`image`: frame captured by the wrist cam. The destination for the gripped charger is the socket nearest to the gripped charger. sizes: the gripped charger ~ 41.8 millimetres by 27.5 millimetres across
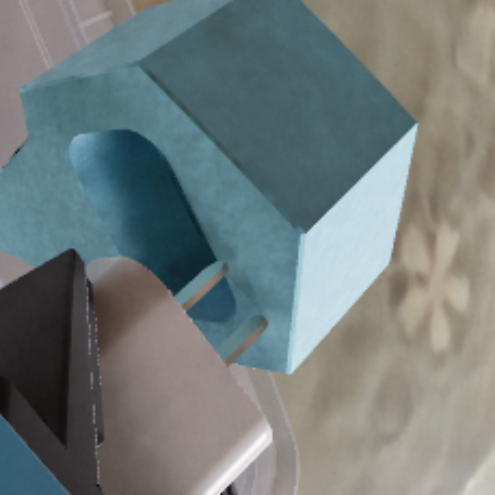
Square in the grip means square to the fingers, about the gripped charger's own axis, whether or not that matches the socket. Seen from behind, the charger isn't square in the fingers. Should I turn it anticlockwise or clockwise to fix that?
clockwise
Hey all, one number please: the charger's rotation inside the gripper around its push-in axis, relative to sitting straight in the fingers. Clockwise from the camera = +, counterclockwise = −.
-12.1°
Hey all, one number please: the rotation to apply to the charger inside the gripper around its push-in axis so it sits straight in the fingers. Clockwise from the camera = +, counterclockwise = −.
12.1°
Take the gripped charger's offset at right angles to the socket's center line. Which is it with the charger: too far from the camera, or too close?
Too close to the camera, 11.7 mm.
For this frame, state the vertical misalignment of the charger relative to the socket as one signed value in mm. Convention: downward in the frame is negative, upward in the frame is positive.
-19.8 mm
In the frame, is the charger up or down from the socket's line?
It's down from the line in the frame.
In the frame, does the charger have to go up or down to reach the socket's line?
It has to go up in the frame.
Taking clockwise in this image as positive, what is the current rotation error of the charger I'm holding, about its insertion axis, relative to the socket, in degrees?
-12.2°
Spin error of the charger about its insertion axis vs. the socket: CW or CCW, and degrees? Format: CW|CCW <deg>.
CCW 12.2
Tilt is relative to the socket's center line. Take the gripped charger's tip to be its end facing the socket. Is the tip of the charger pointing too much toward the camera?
Yes
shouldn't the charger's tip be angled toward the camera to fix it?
no
